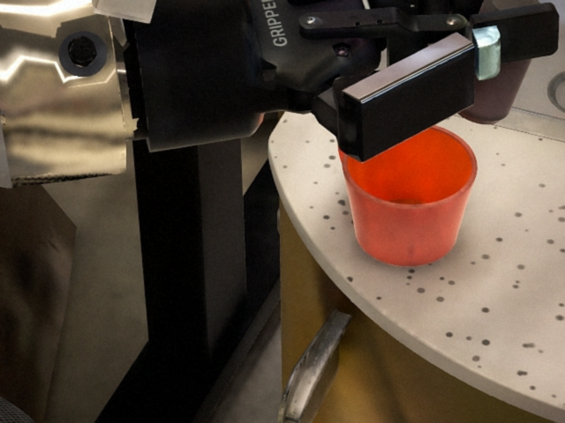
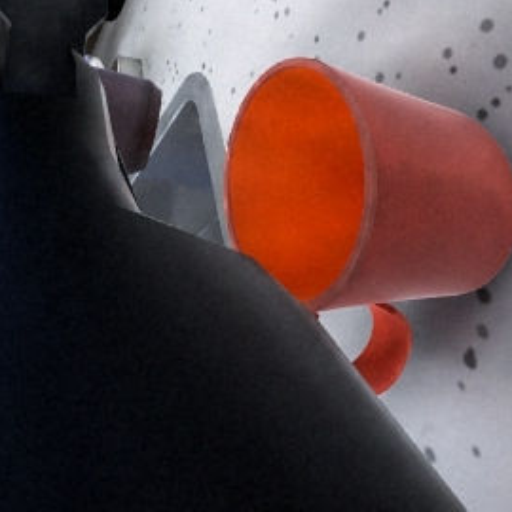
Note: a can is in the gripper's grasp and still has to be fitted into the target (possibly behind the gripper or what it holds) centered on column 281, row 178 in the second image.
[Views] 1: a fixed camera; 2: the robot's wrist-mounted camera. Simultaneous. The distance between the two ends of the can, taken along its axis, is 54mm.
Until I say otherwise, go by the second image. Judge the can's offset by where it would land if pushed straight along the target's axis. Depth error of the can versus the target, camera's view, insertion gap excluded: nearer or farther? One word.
farther
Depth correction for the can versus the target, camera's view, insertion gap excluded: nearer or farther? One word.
nearer
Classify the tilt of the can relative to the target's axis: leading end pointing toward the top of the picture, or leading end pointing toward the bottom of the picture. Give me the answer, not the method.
Down
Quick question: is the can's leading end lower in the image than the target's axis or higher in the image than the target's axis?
Higher
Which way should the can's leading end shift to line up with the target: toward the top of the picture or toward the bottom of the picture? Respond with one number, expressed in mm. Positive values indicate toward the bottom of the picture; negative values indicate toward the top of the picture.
7.8
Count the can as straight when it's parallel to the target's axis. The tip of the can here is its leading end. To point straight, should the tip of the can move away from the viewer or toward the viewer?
away
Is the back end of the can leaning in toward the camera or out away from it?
away
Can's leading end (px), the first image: [476, 107]
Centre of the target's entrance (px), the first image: [409, 162]
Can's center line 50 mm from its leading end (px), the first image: [515, 12]
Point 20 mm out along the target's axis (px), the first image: [411, 126]
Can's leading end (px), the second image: [152, 130]
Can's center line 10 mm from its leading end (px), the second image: [117, 121]
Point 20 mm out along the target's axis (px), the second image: [202, 168]
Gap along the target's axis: 22.8 mm
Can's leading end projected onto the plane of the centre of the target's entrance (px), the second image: [226, 140]
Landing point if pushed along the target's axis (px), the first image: [472, 148]
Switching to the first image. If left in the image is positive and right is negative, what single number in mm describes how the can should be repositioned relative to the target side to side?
+26.7 mm
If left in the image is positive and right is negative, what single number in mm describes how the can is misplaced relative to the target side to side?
-26.7 mm
